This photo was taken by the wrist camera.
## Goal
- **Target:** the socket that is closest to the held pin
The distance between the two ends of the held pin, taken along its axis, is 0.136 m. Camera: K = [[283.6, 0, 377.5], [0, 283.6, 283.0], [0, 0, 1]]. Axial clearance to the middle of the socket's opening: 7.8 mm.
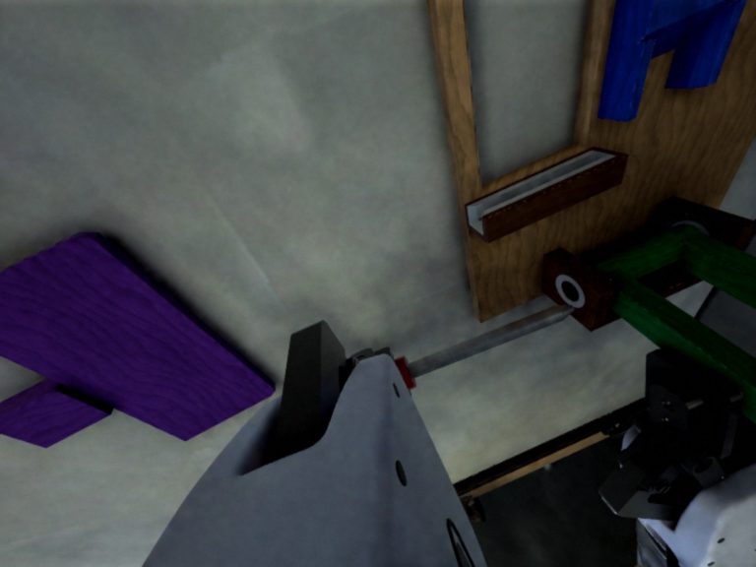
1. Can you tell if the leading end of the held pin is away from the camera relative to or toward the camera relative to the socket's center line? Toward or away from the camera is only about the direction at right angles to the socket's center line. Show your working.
Leading end at [572, 307], socket at [569, 291]
Gap along the axis ≈ 7.8 mm
Pushed straight in, it lands at [585, 301]
Its miss has a component of 6.7 px toward the camera
Scale that way ≈ 1.05 px/mm
Offset = 6.7 / 1.05 = 6.4 mm
=> toward
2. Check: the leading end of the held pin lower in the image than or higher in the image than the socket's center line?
lower
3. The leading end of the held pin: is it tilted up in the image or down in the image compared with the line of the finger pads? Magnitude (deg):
0°
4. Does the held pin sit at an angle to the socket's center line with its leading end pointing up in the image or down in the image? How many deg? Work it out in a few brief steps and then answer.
Leading end at [572, 307]
50 mm back along its center line: [485, 341]
If it were straight, that would be at [489, 344]
The difference has a component of 4.3 px up in the image
At about 1.9 px/mm, that's 4.3 / 1.9 = 2.3 mm
Its back end leans asin(2.3 / 50) = 3° that way, so its leading end points down in the image
=> 3° down
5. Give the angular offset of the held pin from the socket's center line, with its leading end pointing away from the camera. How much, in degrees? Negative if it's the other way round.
-6
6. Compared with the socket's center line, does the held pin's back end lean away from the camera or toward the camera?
away
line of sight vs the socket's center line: 60°
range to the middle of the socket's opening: 19.9 cm
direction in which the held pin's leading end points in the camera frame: [0.91, -0.40, -0.12]
